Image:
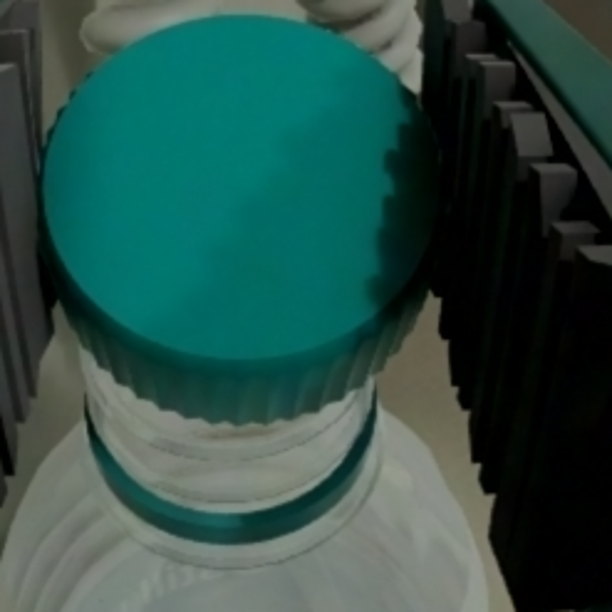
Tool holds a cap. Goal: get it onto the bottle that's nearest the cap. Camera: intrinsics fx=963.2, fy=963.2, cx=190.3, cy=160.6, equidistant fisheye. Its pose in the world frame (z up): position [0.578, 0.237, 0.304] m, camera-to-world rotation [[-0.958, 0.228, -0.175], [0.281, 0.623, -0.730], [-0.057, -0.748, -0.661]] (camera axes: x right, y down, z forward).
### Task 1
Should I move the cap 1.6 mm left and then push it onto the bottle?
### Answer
No. Tilt the cap's top 17.3 deg farther from the camera, pivoting on its leading end. Then make that move, and push it straight on.
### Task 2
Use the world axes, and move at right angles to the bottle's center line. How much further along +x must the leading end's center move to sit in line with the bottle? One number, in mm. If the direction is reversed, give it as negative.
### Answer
+1.4
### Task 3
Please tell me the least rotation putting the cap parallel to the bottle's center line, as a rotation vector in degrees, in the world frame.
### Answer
[17, -5, 0]
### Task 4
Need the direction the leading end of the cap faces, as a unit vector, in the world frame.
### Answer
[-0.08, -0.29, -0.95]
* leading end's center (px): (242, 242)
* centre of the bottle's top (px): (227, 327)
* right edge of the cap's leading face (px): (430, 233)
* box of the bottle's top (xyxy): [78, 220, 377, 456]
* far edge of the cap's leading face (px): (235, 86)
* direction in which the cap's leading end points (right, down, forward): [0.05, 0.52, 0.85]
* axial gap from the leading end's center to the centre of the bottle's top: 11.9 mm
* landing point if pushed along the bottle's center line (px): (244, 330)
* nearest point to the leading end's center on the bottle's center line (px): (222, 238)
